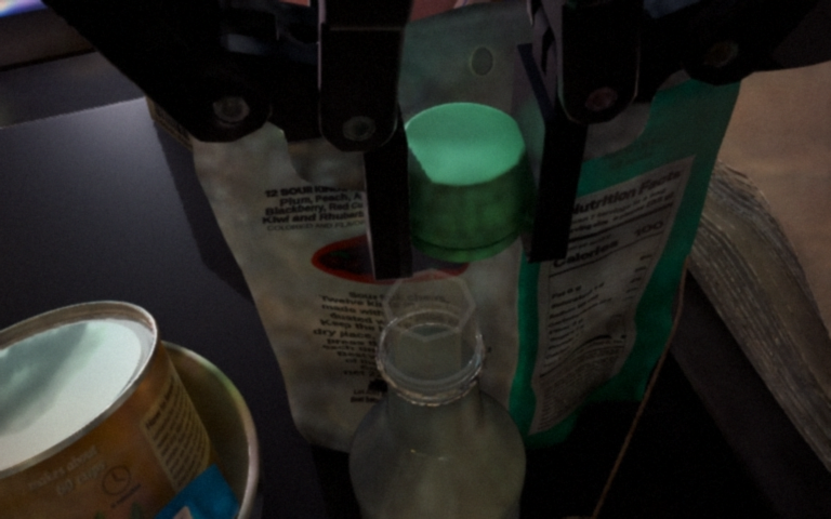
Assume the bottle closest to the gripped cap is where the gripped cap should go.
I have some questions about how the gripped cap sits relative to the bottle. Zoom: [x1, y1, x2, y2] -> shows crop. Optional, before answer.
[270, 90, 600, 420]
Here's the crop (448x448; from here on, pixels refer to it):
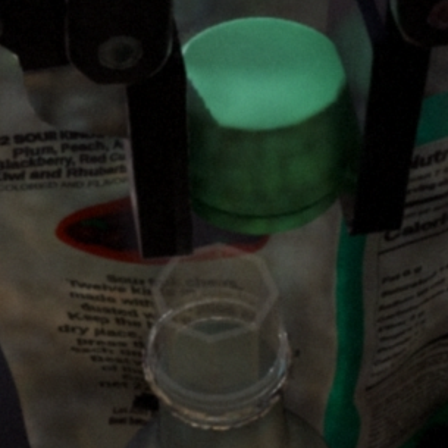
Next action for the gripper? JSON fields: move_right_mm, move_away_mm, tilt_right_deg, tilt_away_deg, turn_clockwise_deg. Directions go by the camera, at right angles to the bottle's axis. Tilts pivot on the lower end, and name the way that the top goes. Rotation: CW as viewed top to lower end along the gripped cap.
{"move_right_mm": -7.5, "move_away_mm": 0.8, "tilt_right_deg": 0, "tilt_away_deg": -1, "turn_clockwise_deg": 0}
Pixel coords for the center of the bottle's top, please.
(214, 290)
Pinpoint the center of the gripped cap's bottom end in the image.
(259, 172)
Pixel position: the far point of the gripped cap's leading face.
(256, 114)
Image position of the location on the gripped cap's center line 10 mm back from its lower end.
(259, 121)
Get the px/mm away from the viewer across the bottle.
4.8
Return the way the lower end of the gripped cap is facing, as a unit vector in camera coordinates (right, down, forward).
[0.04, 0.68, 0.73]
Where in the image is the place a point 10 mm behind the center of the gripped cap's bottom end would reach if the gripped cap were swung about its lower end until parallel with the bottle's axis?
(258, 121)
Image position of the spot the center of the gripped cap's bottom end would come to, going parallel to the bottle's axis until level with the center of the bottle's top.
(260, 293)
